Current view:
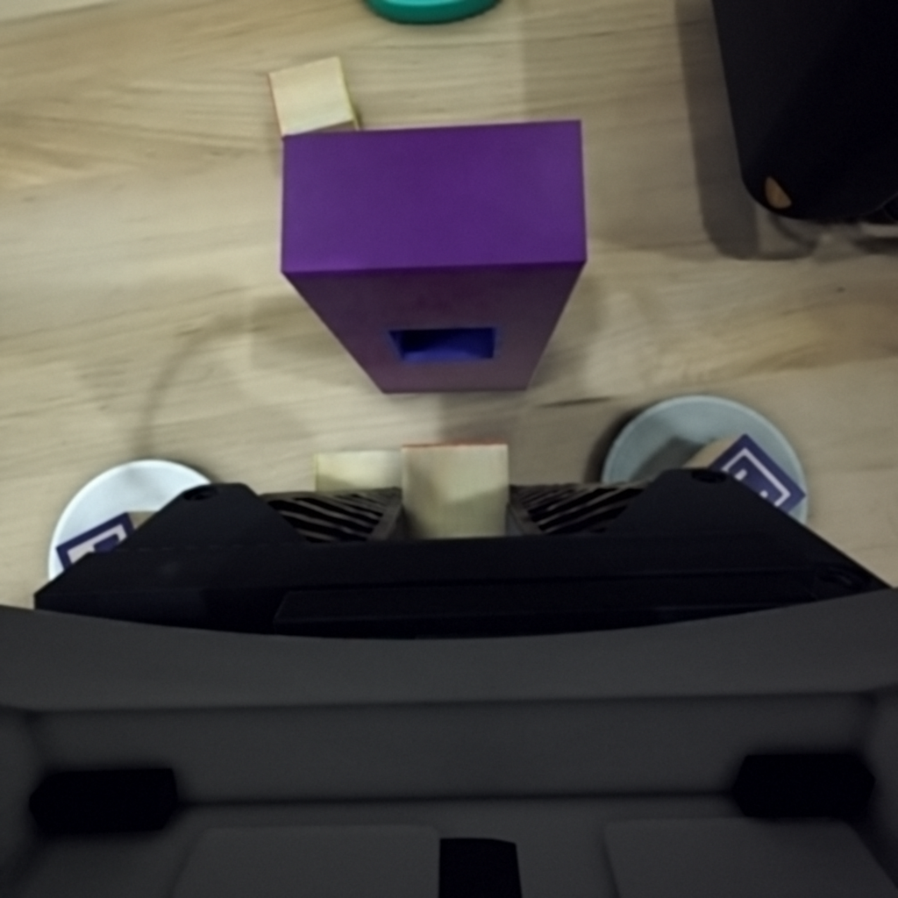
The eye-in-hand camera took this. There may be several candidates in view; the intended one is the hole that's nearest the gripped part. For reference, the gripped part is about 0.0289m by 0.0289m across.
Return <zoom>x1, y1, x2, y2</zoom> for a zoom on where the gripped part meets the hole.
<zoom>280, 270, 600, 590</zoom>
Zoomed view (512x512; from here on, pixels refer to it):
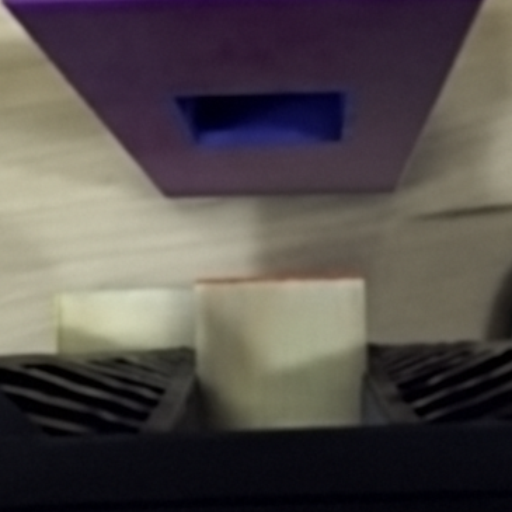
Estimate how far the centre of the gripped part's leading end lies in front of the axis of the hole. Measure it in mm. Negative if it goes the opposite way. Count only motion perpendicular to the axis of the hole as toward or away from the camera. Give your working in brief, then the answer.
Leading end at [279, 284], hole at [264, 121]
Gap along the axis ≈ 30.7 mm
Pushed straight in, it lands at [277, 126]
Its miss has a component of 5.3 px away from the viewer
Scale that way ≈ 1.62 px/mm
Offset = 5.3 / 1.62 = 3.3 mm
=> -3.3
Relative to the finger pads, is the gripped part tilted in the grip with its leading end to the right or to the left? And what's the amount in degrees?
0°
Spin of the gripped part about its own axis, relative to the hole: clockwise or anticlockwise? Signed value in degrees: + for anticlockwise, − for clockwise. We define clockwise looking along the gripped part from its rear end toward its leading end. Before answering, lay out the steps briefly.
Across its leading end, its midline runs from [202, 286] to [355, 282]
Matched to the hole, that would run from [203, 286] to [356, 281]
So it's rolled about 2° clockwise
=> -2
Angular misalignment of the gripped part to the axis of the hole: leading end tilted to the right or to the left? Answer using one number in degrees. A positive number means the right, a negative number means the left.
-1
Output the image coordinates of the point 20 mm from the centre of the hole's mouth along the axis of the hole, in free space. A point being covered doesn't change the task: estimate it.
[266, 225]
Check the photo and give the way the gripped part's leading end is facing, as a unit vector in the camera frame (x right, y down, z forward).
[-0.03, -1.00, 0.09]
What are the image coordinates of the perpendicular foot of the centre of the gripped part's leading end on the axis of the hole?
[266, 282]
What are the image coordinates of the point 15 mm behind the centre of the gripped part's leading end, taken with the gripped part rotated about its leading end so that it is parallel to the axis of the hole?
[280, 364]
